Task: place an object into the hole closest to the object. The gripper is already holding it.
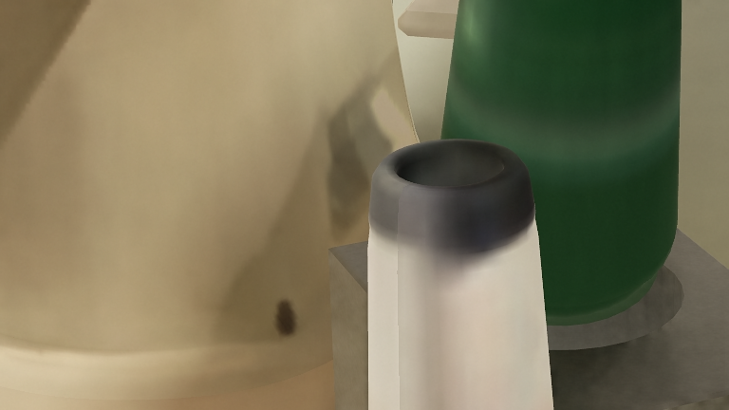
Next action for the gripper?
Swing the object's back end 3 deg to the left and 14 deg away from the viewer, pivoting on its leading end. Shift the object 1.5 mm to the right and 5.2 mm toward the viewer. Then push it straight in.
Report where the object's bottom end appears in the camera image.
(550, 254)
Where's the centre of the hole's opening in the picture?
(557, 291)
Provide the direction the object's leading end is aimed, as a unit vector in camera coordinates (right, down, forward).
[-0.01, 0.78, 0.62]
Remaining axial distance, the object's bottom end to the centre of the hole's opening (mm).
6.9 mm
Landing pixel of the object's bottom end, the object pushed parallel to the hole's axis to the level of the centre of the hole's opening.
(550, 281)
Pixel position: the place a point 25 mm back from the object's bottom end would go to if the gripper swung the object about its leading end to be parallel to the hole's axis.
(550, 152)
